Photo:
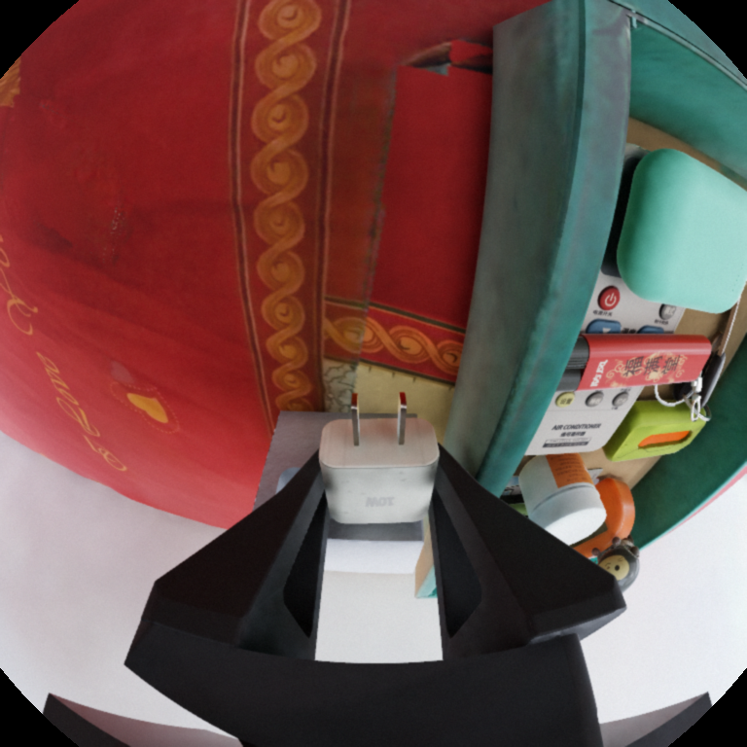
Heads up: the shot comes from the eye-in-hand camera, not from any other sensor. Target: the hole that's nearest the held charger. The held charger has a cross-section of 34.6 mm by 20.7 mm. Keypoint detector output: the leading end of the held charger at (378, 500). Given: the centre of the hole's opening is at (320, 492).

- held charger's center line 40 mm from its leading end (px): (378, 415)
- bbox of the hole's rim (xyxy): [274, 467, 366, 519]
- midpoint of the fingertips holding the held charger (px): (378, 458)
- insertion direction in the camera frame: [0.02, 0.75, 0.66]
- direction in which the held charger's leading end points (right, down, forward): [0.01, 0.84, 0.54]
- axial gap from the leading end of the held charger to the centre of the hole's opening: 5 mm
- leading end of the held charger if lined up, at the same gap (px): (318, 485)
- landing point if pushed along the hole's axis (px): (378, 506)

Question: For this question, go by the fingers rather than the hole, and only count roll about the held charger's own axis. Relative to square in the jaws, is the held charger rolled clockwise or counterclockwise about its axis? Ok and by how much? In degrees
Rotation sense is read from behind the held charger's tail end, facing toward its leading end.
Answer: counterclockwise, 1 deg

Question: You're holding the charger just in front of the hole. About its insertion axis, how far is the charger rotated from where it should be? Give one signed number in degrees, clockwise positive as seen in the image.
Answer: -3°

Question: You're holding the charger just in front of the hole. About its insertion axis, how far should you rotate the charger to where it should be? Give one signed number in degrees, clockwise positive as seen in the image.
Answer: +3°

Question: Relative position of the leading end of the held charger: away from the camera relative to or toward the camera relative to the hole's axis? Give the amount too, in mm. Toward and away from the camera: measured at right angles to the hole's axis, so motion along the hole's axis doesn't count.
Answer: toward, 10 mm

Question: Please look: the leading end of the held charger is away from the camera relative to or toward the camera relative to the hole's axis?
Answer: toward

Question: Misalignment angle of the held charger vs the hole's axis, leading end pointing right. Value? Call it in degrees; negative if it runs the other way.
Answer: -2

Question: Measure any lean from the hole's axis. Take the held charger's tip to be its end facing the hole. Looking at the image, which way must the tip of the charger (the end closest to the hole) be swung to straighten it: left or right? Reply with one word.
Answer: right

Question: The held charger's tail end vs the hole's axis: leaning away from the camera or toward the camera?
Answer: away

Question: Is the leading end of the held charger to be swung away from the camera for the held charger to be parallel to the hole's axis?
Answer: yes

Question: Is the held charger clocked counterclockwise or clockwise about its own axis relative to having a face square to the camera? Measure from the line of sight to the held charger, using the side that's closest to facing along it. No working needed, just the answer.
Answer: counterclockwise
